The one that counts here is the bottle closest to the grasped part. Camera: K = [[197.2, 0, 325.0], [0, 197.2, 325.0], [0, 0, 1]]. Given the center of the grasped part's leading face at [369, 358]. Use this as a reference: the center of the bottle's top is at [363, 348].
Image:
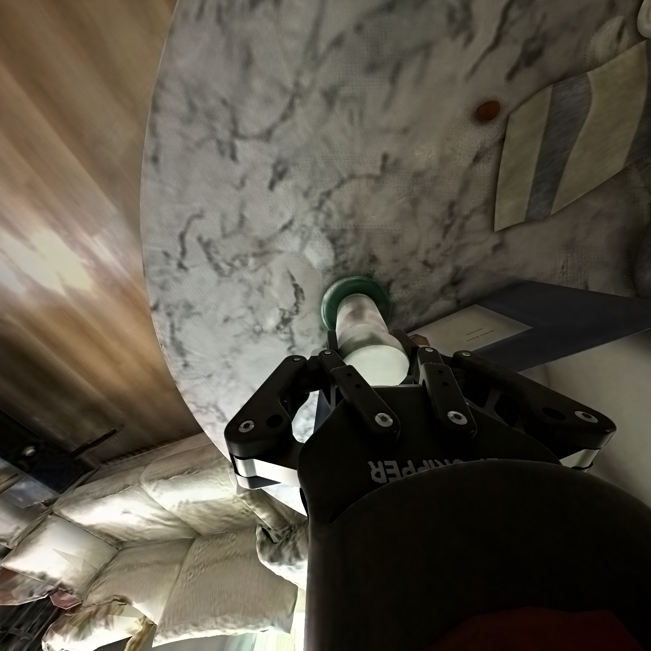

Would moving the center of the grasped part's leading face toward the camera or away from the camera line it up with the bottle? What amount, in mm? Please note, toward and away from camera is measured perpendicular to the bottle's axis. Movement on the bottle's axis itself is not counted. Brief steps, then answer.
Leading end at [369, 358], bottle at [363, 348]
Gap along the axis ≈ 17.6 mm
Pushed straight on, it lands at [366, 347]
Its miss has a component of 0.4 px toward the camera
Scale that way ≈ 1.07 px/mm
Offset = 0.4 / 1.07 = 0.4 mm
So: away, 0.4 mm
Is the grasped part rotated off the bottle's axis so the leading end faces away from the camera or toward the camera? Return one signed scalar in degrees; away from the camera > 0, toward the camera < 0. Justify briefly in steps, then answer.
If it were straight, the grasped part would be seen about 33° from end-on
It's seen about 45° from end-on
Its rear end leans 45 - 33 = 12° away from the camera, so its leading end points toward the camera
So: -12
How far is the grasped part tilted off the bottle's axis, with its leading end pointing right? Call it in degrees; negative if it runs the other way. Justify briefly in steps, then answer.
Leading end at [369, 358]
10 mm back along its center line: [372, 368]
If it were straight, that would be at [370, 366]
The difference has a component of 0.8 px right
At about 1.47 px/mm, that's 0.8 / 1.47 = 0.5 mm
Its rear end leans asin(0.5 / 10) = 3° that way, so its leading end points left
So: -3
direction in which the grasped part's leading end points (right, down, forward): [-0.02, -0.55, 0.84]
